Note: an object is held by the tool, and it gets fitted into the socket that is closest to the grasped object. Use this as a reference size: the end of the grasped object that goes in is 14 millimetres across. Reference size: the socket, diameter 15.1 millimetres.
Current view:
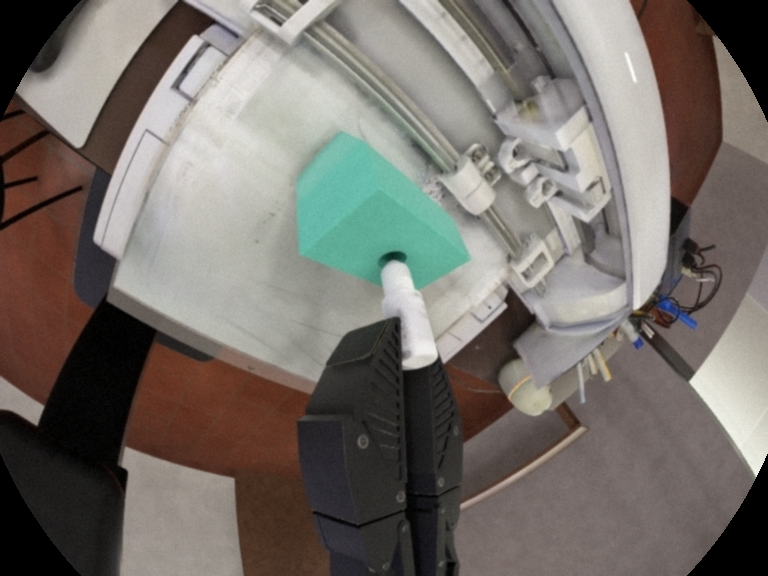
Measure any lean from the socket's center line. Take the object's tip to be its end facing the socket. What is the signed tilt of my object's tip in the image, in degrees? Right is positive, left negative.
2°
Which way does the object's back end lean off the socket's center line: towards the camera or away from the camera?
Towards
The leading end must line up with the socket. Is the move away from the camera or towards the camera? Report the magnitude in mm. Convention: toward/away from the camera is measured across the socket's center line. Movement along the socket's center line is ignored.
0 mm
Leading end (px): x=392, y=263
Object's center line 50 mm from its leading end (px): x=415, y=358
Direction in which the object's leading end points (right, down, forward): [-0.17, -0.81, 0.55]
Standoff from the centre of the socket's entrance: 2 mm
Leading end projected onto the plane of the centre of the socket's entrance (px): x=391, y=260
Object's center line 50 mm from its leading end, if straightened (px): x=420, y=360
